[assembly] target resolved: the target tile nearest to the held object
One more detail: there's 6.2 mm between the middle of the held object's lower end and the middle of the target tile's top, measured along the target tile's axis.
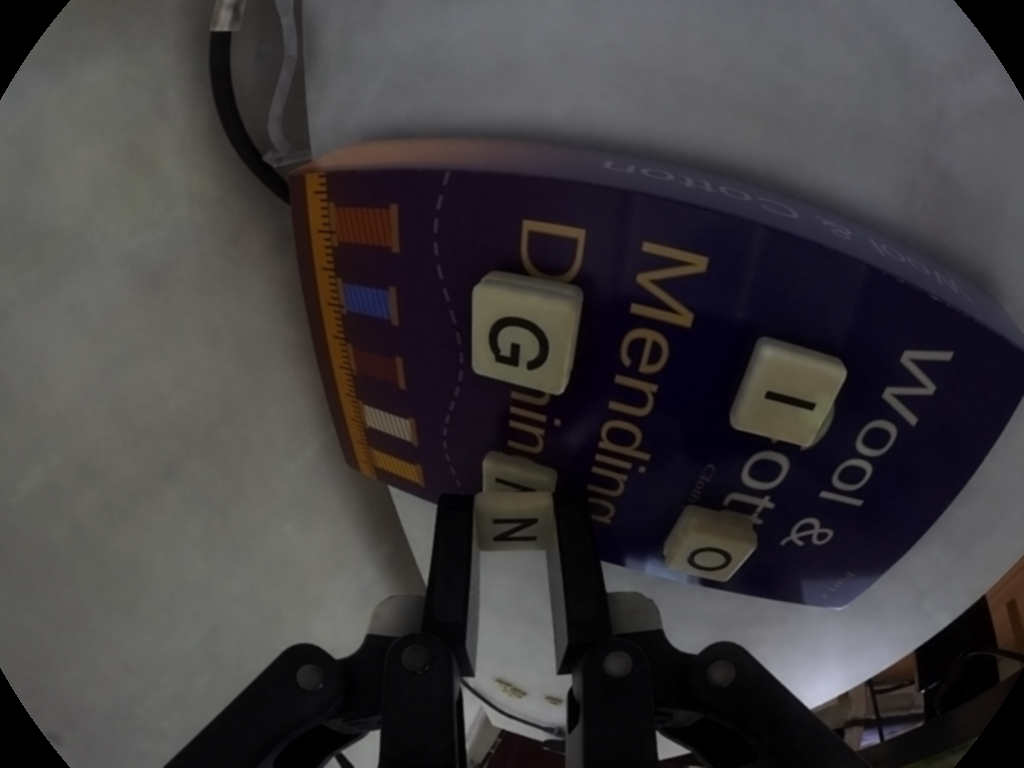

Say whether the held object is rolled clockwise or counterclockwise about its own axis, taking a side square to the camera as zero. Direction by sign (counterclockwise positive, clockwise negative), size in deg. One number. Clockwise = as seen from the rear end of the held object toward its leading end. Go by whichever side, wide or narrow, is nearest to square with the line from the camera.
-2
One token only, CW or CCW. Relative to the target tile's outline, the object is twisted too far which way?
CCW
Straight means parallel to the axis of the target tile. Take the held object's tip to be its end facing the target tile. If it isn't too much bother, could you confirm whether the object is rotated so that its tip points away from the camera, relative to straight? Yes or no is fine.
Yes
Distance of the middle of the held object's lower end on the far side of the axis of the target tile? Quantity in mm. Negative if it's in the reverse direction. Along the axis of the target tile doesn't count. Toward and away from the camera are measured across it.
0.7
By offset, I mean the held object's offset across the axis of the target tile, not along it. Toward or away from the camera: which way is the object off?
Away from the camera
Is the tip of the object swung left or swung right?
It's swung left.
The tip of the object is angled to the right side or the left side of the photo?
It is angled to the left side.
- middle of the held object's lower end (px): (514, 517)
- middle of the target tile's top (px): (514, 494)
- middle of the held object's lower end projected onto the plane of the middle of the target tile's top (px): (522, 500)
